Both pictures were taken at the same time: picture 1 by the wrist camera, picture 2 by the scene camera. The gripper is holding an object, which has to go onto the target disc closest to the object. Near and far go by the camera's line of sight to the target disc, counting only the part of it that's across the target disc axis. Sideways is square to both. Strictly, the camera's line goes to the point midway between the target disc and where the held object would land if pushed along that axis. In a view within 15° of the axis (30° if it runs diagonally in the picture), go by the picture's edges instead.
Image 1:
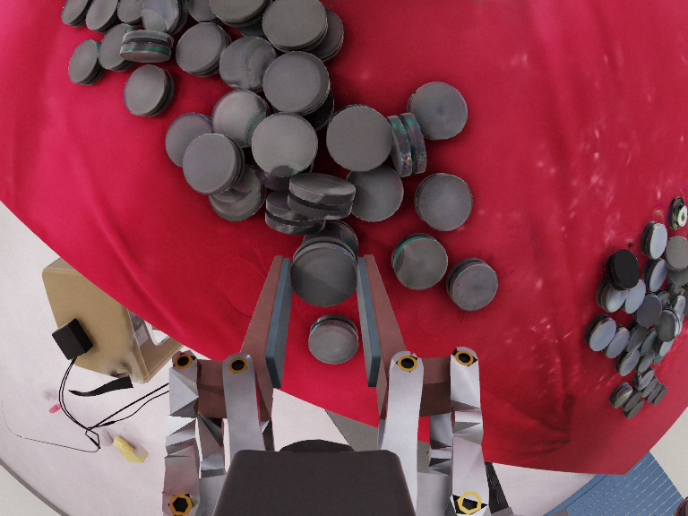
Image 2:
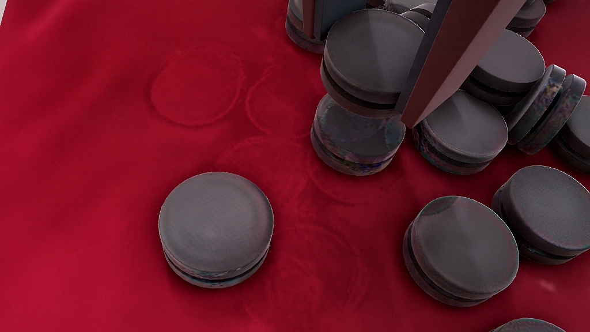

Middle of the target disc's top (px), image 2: x=361, y=118
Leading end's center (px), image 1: x=324, y=266
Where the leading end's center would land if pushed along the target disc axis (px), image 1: x=326, y=253
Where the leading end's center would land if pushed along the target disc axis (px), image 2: x=354, y=116
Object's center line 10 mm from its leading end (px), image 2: x=378, y=55
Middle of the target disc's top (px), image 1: x=329, y=251
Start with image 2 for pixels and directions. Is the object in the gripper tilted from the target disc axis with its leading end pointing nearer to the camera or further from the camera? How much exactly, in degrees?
Further, 8°
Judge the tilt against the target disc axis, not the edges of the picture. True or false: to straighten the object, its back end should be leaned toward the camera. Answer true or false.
false
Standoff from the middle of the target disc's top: 20 mm
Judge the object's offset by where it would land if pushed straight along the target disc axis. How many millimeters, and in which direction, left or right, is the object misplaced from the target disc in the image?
3 mm, left
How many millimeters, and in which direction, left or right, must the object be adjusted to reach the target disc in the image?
3 mm, right
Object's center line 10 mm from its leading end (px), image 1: x=324, y=275
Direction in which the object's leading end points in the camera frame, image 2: [-0.09, 0.46, 0.88]
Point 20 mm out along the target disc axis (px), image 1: x=328, y=263
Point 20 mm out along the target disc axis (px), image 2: x=378, y=78
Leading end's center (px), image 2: x=370, y=76
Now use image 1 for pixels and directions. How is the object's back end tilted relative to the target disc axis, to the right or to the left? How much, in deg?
Right, 4°
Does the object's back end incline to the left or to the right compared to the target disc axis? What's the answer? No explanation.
Right
